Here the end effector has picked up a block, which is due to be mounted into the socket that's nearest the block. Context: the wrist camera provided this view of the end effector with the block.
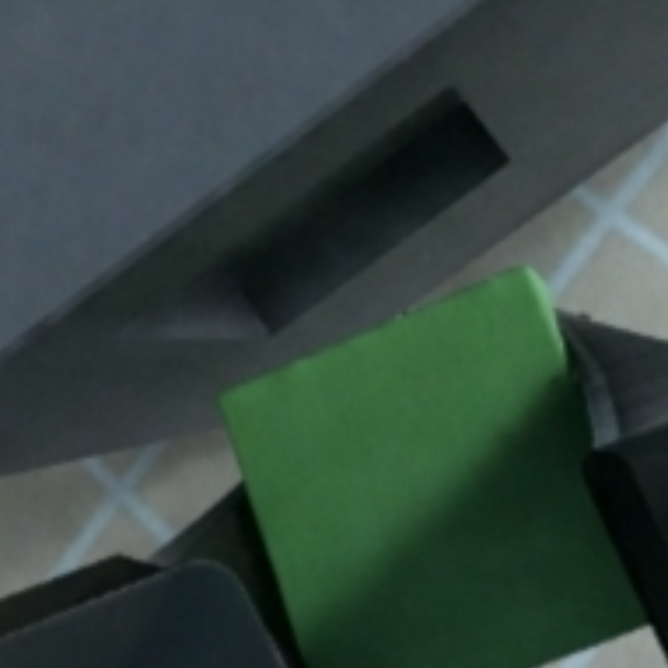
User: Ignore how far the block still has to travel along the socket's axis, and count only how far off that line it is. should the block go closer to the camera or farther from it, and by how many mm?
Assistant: closer to the camera, 9.0 mm

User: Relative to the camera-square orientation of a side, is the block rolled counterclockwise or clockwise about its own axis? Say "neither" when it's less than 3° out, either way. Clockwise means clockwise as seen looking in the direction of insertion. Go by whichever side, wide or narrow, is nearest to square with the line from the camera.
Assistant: Counterclockwise

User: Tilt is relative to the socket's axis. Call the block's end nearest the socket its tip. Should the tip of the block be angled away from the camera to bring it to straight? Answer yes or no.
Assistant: yes

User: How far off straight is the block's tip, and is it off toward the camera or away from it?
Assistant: 4°, toward the camera

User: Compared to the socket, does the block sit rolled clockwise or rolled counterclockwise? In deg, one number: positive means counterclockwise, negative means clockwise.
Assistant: -2

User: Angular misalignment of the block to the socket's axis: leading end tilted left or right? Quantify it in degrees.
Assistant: 12° right

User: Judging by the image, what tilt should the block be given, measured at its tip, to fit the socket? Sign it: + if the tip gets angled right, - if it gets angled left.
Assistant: -12°

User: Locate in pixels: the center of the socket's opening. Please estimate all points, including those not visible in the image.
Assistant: (342, 236)

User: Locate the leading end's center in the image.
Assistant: (399, 329)

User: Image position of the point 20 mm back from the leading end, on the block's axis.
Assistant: (465, 497)

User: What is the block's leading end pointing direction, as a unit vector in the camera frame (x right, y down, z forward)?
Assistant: [-0.37, -0.90, 0.22]

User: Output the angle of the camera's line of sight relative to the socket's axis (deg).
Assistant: 75

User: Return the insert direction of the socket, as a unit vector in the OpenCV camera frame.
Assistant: [-0.55, -0.79, 0.27]

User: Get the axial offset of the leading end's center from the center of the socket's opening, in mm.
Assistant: 10.7

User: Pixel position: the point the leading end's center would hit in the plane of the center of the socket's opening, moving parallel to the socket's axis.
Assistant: (350, 254)
